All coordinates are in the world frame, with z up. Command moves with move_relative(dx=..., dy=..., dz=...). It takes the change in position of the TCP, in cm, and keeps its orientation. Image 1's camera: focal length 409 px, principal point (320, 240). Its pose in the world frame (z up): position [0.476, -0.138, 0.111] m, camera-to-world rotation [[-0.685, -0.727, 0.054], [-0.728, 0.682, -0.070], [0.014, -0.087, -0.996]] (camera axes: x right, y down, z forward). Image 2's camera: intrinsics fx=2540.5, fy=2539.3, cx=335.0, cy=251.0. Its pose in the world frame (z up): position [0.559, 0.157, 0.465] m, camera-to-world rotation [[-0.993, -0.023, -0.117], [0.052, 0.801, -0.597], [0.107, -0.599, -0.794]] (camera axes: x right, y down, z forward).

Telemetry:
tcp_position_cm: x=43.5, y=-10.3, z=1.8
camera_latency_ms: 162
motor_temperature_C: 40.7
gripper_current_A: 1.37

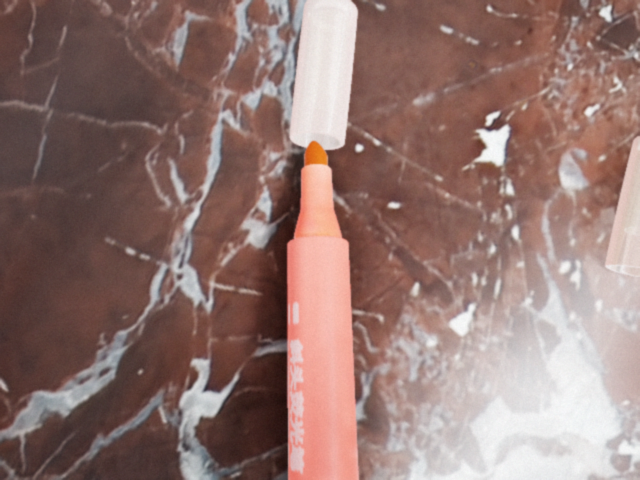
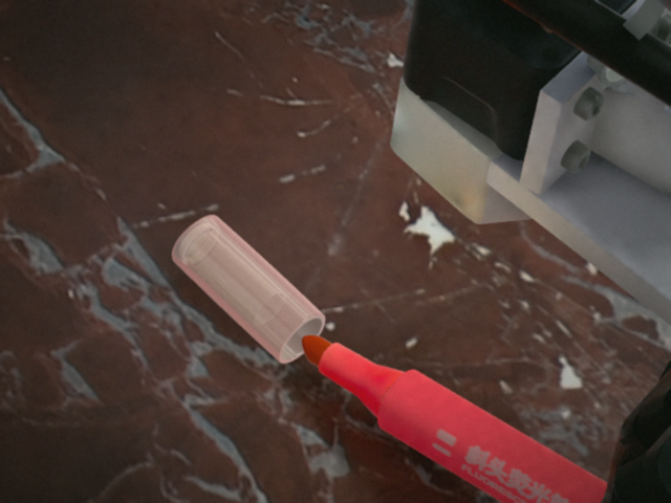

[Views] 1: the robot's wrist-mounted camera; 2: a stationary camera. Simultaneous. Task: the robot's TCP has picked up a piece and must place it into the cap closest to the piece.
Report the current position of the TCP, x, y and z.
x=43.5, y=-10.3, z=1.8
